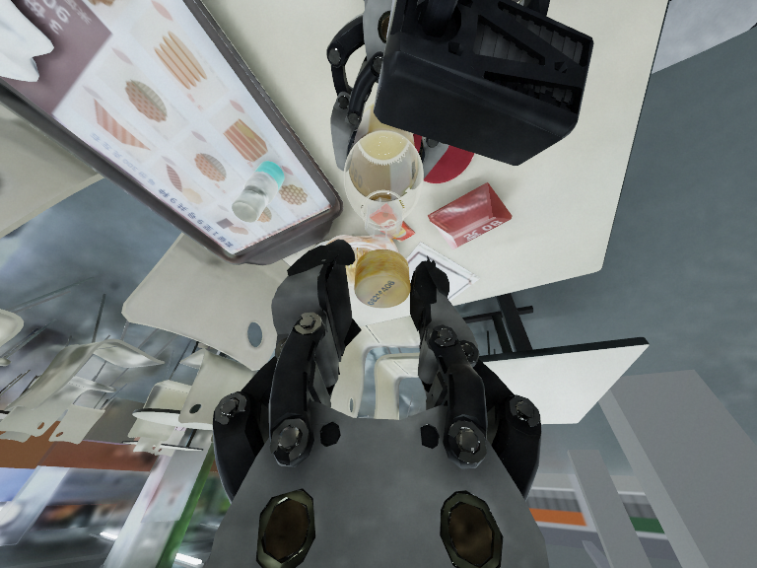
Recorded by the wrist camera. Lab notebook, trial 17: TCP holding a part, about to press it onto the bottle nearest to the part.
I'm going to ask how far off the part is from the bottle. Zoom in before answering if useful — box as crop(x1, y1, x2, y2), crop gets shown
crop(300, 170, 450, 320)
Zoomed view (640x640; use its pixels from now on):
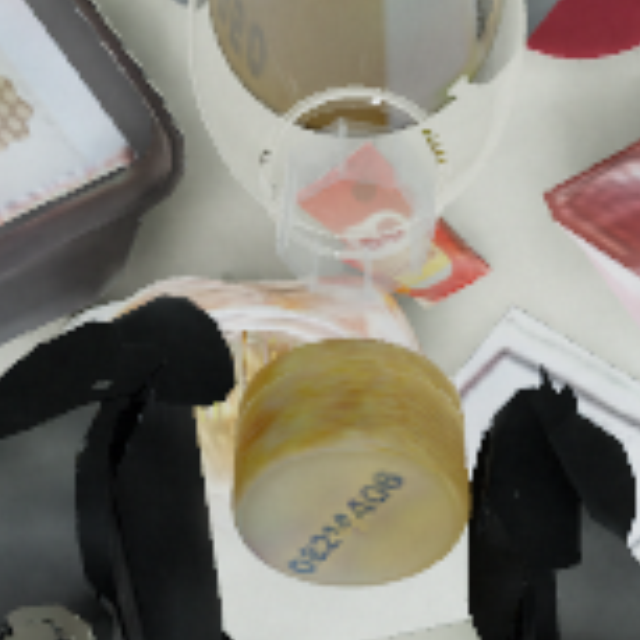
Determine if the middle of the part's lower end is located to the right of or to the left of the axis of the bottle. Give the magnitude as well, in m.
Left, 0.0002 m
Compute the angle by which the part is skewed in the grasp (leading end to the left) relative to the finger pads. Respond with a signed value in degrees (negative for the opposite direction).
1
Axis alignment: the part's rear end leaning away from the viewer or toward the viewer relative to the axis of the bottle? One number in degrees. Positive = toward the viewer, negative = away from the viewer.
1
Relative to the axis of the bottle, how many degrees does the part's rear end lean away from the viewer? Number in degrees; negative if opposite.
-1
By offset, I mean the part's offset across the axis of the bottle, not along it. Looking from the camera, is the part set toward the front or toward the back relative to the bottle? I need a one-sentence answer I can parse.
It is set toward the back.
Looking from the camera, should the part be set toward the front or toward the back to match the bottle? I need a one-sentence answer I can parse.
It should be set toward the front.
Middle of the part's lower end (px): (350, 420)
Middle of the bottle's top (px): (355, 240)
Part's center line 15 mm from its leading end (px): (350, 510)
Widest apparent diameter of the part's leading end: 226 px
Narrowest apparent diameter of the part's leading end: 158 px
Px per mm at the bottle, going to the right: 6.8
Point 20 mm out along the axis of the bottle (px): (353, 330)
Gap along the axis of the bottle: 0.0325 m
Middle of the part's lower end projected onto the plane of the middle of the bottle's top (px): (353, 264)
